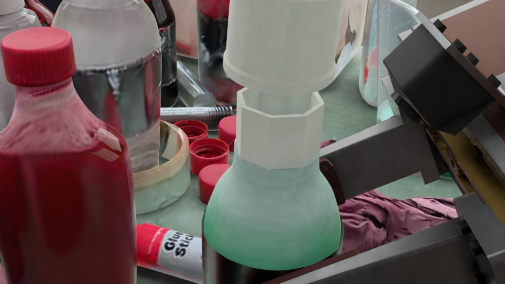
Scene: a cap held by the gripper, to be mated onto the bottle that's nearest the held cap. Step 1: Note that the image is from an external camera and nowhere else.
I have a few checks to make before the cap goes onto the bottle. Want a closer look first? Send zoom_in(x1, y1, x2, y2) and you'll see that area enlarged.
zoom_in(200, 0, 390, 190)
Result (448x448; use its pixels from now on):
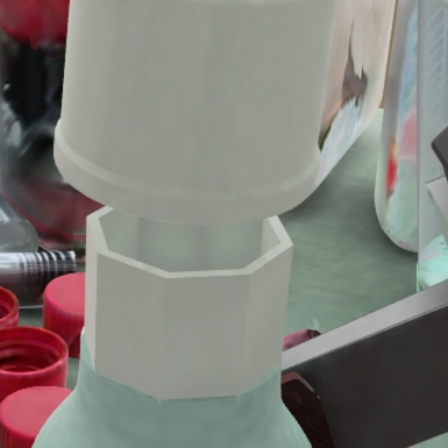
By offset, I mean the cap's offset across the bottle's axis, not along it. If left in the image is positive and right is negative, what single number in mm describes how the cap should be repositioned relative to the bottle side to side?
-1.0 mm
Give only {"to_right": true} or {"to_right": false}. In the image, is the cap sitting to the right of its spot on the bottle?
{"to_right": false}
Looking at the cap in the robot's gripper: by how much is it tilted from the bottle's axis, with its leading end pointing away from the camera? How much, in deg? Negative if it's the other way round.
1.2
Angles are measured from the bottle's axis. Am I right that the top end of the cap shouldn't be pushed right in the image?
Yes
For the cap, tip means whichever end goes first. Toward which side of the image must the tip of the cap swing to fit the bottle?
Right
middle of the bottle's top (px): (188,230)
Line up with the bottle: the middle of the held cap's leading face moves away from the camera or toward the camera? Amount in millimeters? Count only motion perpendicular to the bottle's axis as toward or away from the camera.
away, 2.6 mm
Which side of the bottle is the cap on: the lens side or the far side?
the lens side
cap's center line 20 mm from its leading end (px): (202,8)
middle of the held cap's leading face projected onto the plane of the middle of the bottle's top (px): (180,239)
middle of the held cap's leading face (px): (184,171)
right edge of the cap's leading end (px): (315,184)
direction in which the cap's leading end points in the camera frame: [-0.08, 0.85, 0.53]
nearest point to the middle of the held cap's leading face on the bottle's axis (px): (193,163)
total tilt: 2.8 degrees
